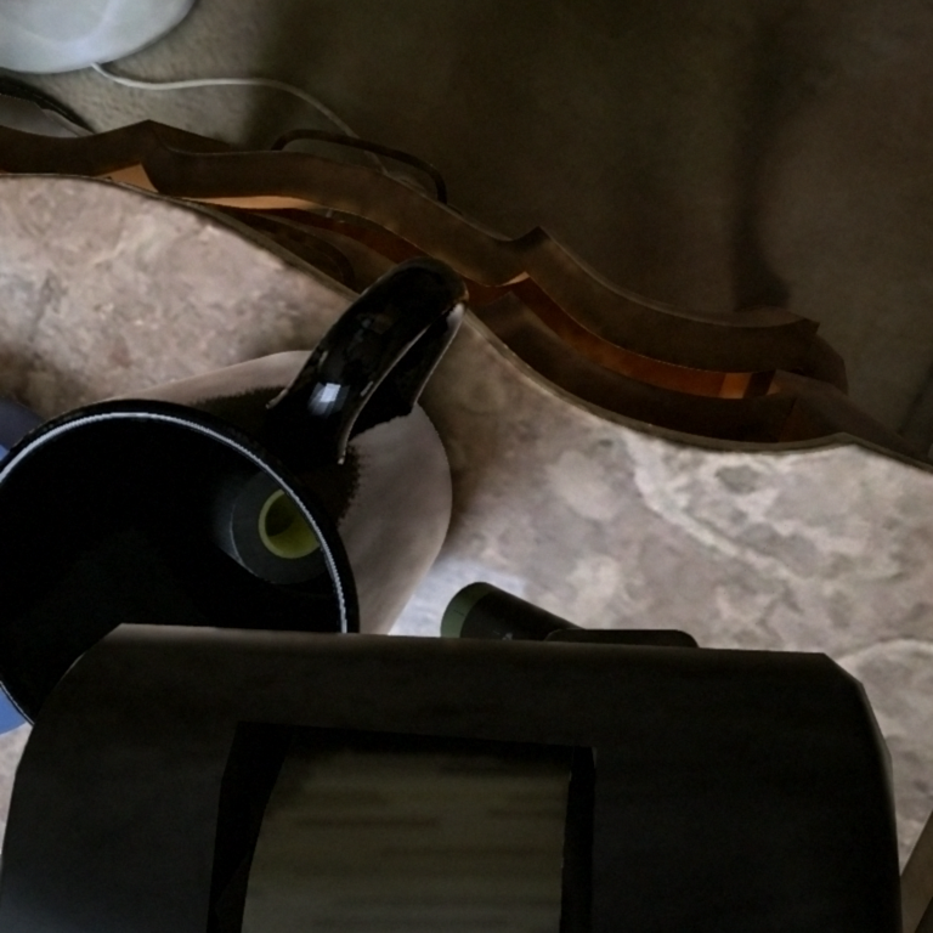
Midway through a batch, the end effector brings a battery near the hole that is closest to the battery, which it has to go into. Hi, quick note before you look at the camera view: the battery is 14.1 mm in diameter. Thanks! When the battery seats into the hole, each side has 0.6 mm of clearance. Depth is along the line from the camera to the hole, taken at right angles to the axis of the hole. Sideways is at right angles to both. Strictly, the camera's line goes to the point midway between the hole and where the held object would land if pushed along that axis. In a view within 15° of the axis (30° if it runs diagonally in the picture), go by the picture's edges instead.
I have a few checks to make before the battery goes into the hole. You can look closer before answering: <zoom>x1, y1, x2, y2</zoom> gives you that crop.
<zoom>220, 290, 630, 700</zoom>
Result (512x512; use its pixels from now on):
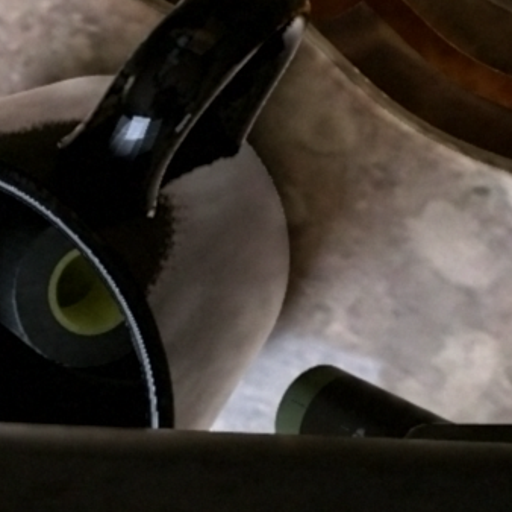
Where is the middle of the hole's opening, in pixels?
(94, 289)
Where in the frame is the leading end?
(306, 408)
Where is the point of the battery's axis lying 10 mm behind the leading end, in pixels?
(355, 434)
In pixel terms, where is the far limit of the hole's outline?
(125, 306)
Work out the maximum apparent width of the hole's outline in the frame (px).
80 px
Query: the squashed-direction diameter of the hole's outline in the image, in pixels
72 px
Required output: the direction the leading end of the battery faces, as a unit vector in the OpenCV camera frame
[-0.65, -0.22, 0.73]
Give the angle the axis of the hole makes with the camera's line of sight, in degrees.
24 degrees
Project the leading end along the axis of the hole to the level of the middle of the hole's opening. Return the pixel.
(108, 297)
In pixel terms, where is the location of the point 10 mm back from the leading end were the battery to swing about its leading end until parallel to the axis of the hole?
(345, 430)
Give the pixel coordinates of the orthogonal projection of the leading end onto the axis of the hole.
(288, 398)
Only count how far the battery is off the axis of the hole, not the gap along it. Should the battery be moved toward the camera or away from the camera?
toward the camera
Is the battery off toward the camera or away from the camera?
away from the camera
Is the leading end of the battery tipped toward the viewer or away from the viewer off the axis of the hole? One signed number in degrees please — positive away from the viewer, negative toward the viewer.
-11
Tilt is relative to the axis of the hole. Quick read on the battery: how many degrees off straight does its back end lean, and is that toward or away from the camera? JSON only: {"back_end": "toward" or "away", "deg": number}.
{"back_end": "away", "deg": 11}
